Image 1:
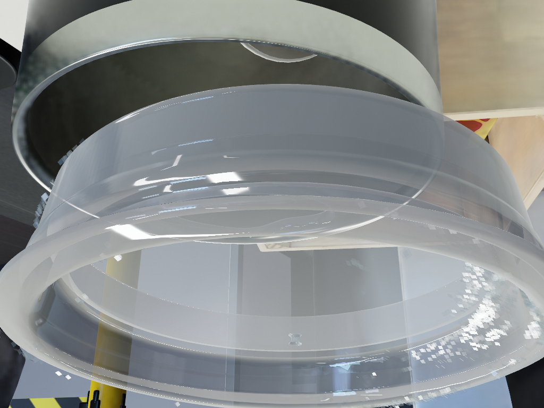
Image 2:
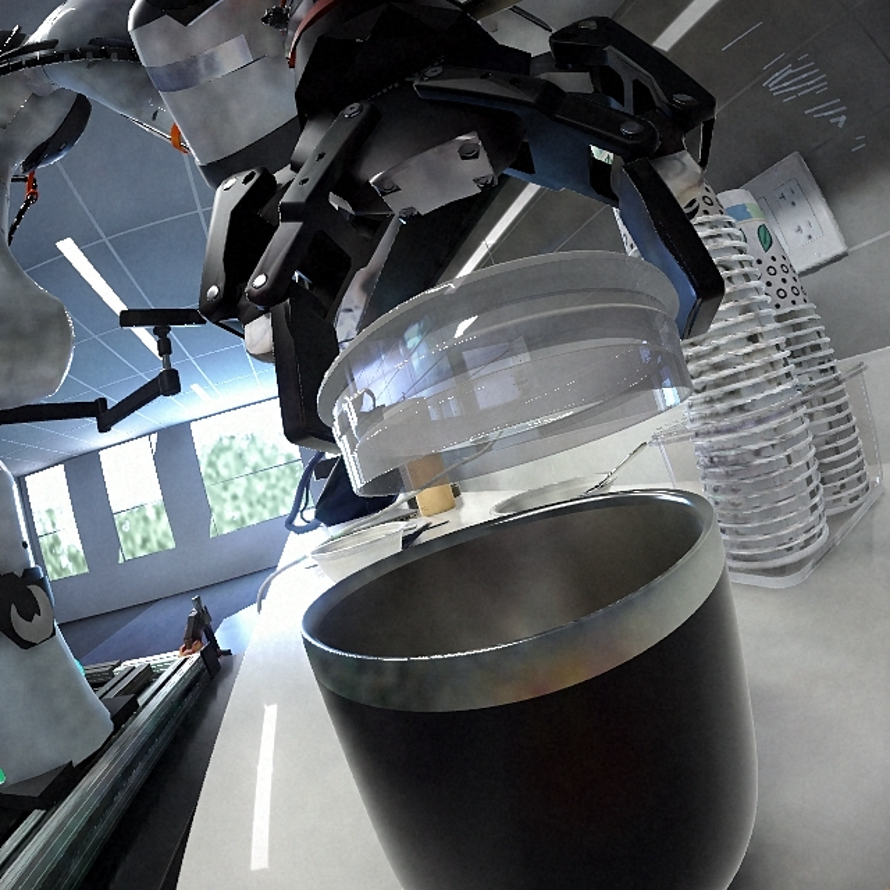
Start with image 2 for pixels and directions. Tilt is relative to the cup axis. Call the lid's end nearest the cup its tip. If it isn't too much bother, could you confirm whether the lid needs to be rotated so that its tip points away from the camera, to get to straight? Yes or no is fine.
Yes
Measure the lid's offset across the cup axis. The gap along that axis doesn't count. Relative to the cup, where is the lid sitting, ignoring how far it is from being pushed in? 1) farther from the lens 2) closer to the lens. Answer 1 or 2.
1
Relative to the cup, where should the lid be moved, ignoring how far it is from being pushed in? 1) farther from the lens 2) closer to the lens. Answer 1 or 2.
2
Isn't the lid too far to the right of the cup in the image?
Yes
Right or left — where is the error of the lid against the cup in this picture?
Right
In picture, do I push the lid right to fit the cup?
No
